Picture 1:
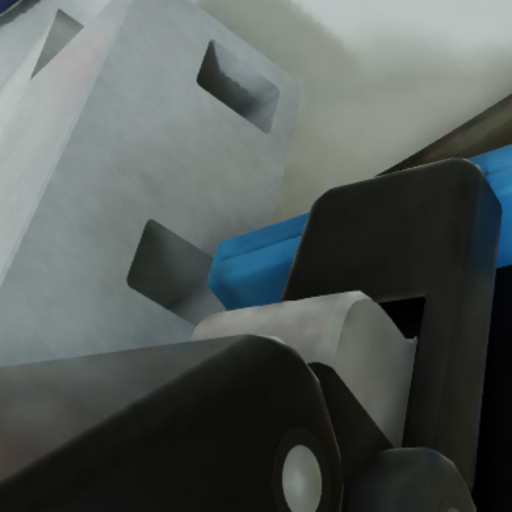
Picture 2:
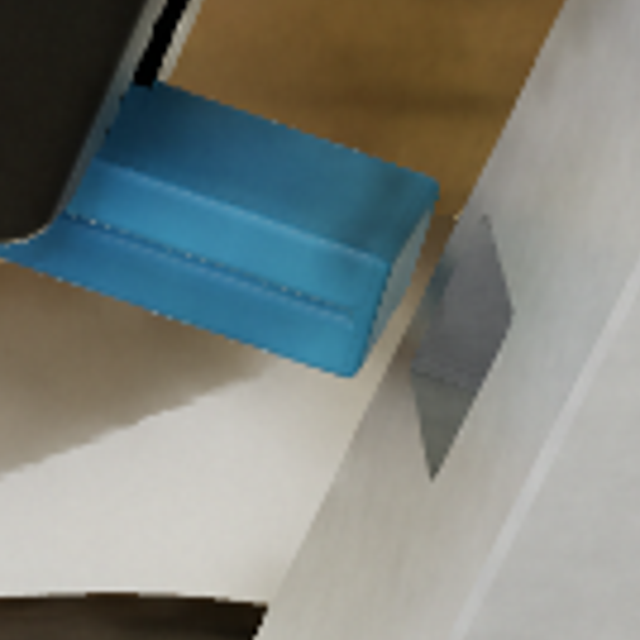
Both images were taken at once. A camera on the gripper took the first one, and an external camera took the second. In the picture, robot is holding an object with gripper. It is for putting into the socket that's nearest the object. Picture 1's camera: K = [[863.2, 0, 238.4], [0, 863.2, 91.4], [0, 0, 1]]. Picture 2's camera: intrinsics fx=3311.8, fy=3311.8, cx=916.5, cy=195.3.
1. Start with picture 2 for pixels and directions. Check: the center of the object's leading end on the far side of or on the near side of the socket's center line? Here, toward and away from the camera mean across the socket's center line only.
far side
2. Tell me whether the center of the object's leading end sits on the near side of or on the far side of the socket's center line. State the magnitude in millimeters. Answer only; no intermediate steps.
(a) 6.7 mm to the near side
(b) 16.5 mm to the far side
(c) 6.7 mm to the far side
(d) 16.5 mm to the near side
c
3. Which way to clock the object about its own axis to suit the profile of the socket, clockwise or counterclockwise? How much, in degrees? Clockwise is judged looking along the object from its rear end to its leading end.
counterclockwise, 7°
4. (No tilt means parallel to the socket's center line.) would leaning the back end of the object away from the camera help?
no
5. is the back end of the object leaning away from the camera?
yes
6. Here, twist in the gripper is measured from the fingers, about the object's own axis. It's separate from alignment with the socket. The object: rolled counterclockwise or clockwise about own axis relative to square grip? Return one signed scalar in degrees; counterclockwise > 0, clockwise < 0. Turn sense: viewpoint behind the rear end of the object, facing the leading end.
1
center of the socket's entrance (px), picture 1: [182, 277]
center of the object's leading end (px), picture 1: [236, 294]
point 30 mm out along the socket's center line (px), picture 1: [334, 196]
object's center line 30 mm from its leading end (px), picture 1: [440, 234]
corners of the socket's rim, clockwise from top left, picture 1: [148, 216], [235, 271], [218, 339], [124, 284]
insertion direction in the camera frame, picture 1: [-0.62, 0.45, 0.65]
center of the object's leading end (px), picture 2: [400, 279]
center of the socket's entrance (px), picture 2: [459, 343]
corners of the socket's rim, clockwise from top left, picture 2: [486, 207], [515, 318], [431, 487], [408, 366]
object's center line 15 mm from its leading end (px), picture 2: [153, 190]
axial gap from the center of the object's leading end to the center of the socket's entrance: 2.9 mm
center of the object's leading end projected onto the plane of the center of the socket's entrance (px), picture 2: [445, 297]
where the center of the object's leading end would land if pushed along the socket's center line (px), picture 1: [223, 300]
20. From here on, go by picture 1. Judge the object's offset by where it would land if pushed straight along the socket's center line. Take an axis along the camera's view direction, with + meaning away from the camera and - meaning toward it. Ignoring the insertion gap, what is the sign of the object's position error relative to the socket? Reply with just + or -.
+
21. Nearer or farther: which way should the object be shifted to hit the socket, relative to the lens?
Nearer
